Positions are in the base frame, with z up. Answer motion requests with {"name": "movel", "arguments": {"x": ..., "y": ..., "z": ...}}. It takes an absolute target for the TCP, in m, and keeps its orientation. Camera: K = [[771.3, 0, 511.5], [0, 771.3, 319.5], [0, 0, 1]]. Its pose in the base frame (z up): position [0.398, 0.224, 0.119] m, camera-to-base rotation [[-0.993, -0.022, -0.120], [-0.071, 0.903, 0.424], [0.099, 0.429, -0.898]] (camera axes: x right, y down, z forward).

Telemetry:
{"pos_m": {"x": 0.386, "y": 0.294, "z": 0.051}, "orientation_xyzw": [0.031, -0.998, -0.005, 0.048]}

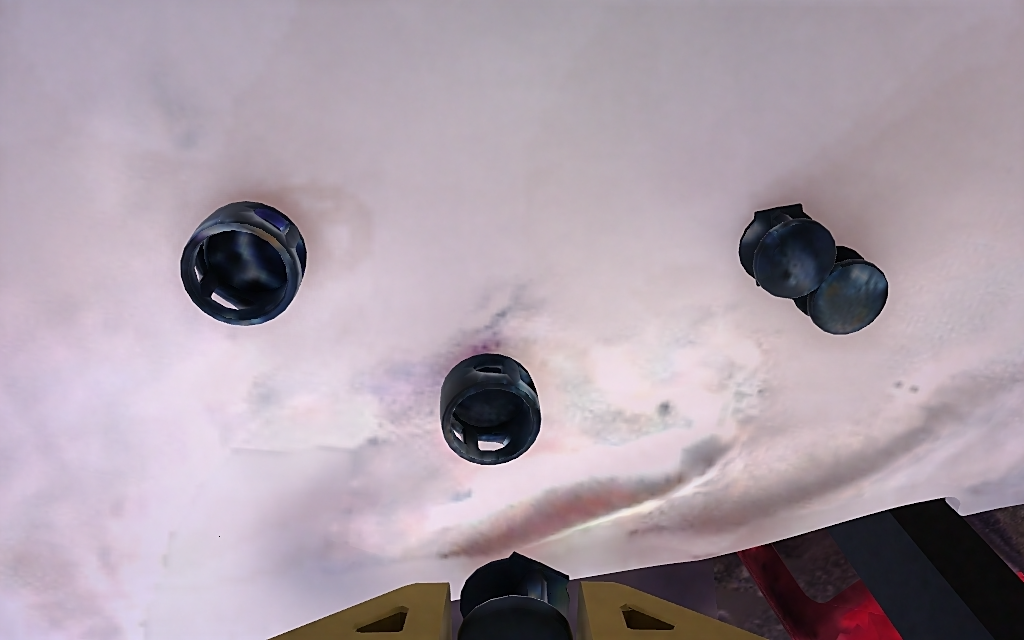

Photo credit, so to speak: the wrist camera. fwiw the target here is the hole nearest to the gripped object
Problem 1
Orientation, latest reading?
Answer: [0.031, -0.998, -0.005, 0.048]
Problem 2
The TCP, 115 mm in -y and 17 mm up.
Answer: {"name": "movel", "arguments": {"x": 0.386, "y": 0.179, "z": 0.068}}
